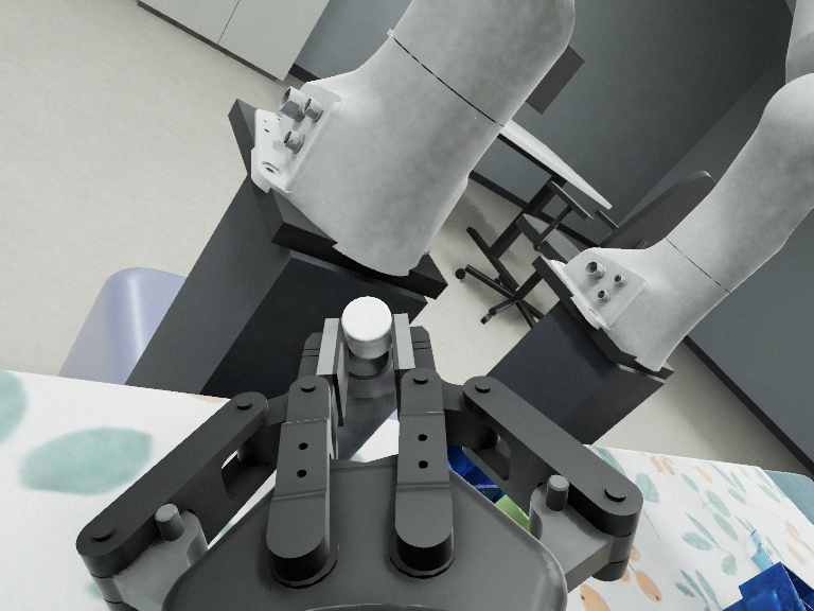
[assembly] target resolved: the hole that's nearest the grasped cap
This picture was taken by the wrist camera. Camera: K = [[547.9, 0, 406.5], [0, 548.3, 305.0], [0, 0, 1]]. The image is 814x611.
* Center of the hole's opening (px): (364, 354)
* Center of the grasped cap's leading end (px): (369, 337)
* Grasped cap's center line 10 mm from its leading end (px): (367, 327)
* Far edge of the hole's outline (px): (365, 333)
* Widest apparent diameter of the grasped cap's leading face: 46 px
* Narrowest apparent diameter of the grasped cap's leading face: 42 px
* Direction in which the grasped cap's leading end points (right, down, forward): [0.00, 0.44, 0.90]
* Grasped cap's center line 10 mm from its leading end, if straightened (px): (370, 322)
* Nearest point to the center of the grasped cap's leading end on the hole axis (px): (365, 338)
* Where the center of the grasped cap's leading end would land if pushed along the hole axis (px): (368, 353)

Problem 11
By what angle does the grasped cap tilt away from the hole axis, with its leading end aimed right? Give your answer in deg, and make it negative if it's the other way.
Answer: 5

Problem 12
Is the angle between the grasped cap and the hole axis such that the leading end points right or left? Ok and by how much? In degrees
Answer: 5° right

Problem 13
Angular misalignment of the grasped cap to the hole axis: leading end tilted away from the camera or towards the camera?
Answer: Away

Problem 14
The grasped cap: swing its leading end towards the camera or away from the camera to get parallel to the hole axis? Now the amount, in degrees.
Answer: 11° towards

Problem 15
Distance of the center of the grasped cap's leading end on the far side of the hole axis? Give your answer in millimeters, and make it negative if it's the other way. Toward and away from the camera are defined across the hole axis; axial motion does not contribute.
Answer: 0.6
